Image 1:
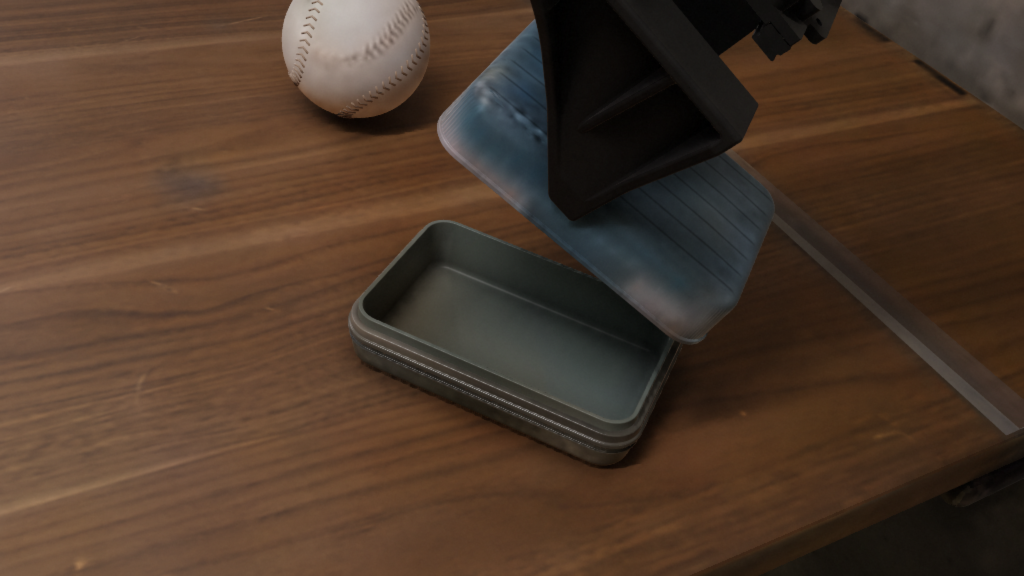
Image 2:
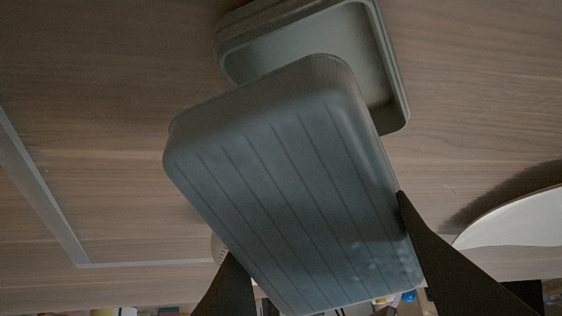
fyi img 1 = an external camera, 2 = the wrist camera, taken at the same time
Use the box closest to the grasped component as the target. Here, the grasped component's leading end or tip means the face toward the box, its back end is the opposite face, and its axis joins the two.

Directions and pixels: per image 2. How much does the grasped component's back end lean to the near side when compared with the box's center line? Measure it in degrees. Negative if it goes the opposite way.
24
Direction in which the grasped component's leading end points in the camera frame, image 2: [0.03, -0.60, 0.80]
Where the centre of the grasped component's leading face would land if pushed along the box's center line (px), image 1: (571, 303)
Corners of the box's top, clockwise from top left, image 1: (436, 212), (687, 313), (630, 432), (346, 310)
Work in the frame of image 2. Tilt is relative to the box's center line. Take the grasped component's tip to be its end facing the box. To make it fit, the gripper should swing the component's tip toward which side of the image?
Left
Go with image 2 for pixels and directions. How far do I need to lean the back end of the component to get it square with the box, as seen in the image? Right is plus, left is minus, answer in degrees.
4°
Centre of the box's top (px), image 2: (327, 99)
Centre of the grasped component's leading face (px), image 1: (600, 188)
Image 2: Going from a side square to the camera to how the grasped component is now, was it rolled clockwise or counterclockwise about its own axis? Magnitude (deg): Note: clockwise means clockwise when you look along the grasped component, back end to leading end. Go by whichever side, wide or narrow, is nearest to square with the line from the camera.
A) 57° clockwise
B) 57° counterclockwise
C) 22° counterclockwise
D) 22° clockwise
C
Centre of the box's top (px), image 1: (523, 311)
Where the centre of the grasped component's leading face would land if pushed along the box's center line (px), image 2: (290, 94)
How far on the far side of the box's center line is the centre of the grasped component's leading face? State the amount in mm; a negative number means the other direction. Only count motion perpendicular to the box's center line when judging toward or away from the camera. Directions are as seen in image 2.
-10.2
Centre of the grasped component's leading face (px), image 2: (306, 193)
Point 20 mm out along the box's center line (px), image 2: (333, 129)
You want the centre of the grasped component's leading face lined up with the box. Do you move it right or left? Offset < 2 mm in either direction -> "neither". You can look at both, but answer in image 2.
Right
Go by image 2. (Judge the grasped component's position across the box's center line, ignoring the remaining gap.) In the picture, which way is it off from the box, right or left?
left
